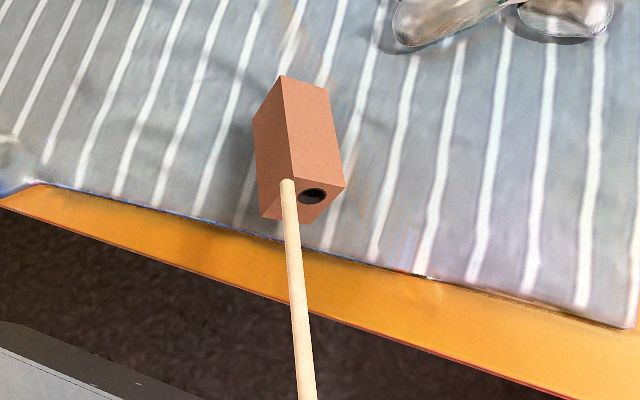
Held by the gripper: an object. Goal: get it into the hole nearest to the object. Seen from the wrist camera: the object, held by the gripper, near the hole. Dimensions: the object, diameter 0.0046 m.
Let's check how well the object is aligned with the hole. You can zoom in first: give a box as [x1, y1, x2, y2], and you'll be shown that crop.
[220, 100, 370, 250]
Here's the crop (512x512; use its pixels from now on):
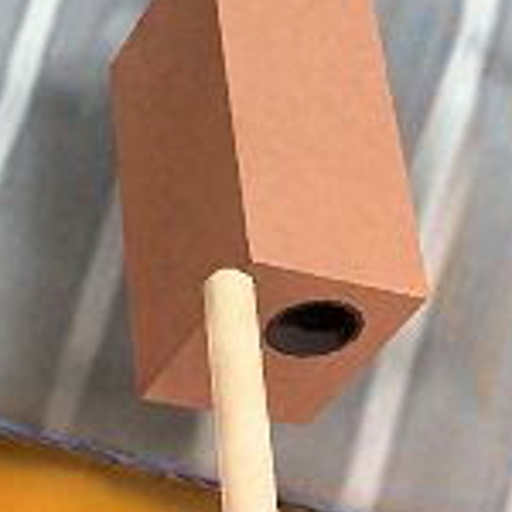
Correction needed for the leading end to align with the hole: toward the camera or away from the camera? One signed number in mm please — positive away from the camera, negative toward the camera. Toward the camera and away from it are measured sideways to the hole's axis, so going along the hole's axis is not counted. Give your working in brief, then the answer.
Leading end at [227, 276], hole at [314, 329]
Gap along the axis ≈ 3.0 mm
Pushed straight in, it lands at [224, 250]
Its miss has a component of 89.7 px toward the camera
Scale that way ≈ 5.79 px/mm
Offset = 89.7 / 5.79 = 15.5 mm
So: 15.5
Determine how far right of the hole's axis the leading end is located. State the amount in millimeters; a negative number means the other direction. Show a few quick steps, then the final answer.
Leading end at [227, 276], hole at [314, 329]
Gap along the axis ≈ 3.0 mm
Pushed straight in, it lands at [224, 250]
Its miss has a component of 78.3 px left
Scale that way ≈ 10.24 px/mm
Offset = 78.3 / 10.24 = 7.6 mm
So: -7.6
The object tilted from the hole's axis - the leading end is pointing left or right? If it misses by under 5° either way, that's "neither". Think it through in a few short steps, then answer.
Leading end at [227, 276]
20 mm back along its center line: [245, 463]
If it were straight, that would be at [250, 463]
The difference has a component of 4.3 px left
At about 11.54 px/mm, that's 4.3 / 11.54 = 0.4 mm
Its back end leans asin(0.4 / 20) = 1° that way, so its leading end points right
So: neither
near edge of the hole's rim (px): [311, 304]
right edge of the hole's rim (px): [357, 323]
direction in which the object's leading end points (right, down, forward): [-0.11, -0.83, 0.55]
